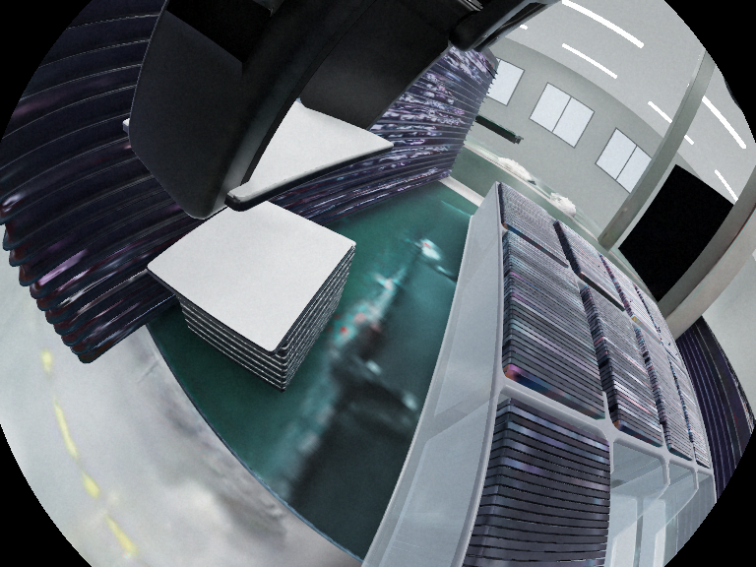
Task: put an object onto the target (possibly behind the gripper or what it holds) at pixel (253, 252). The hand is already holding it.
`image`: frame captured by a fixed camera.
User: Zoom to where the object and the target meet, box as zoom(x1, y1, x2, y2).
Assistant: zoom(0, 20, 430, 450)
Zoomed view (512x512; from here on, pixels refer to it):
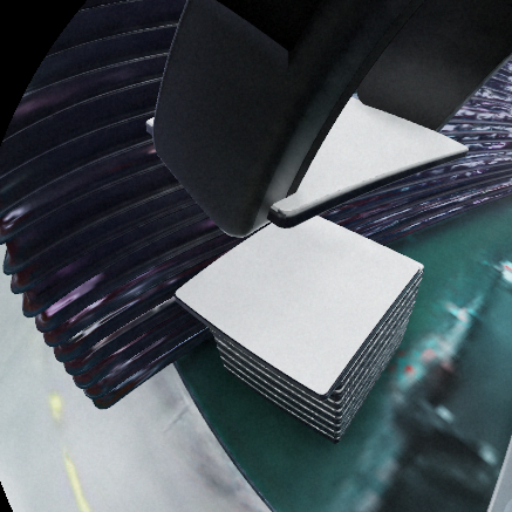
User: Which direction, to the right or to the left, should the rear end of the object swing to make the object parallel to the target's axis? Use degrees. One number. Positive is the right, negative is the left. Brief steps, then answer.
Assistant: Leading end at (309, 131)
10 mm back along its center line: (319, 79)
If it were straight, that would be at (318, 79)
The difference has a component of 1.6 px to the right
At about 5.69 px/mm, that's 1.6 / 5.69 = 0.3 mm
Its rear end leans asin(0.3 / 10) = 2° that way, so its leading end points to the left
Final answer: -2
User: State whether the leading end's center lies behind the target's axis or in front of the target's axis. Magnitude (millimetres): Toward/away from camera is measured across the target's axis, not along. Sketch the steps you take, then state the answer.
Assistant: Leading end at (309, 131), target at (302, 276)
Gap along the axis ≈ 35.2 mm
Pushed straight on, it lands at (297, 275)
Its miss has a component of 1.1 px away from the viewer
Scale that way ≈ 2.74 px/mm
Offset = 1.1 / 2.74 = 0.4 mm
Final answer: 0.4 mm behind
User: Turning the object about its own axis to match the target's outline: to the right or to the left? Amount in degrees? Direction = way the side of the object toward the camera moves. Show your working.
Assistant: Across its leading end, its midline runs from (190, 165) to (385, 119)
Matched to the target, that would run from (200, 171) to (374, 115)
So it's rolled about 8° to the left
Final answer: 8° right
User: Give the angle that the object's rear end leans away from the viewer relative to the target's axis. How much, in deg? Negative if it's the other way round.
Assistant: -2
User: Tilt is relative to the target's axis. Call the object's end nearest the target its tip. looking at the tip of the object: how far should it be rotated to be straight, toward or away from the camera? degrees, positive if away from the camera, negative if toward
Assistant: -2°
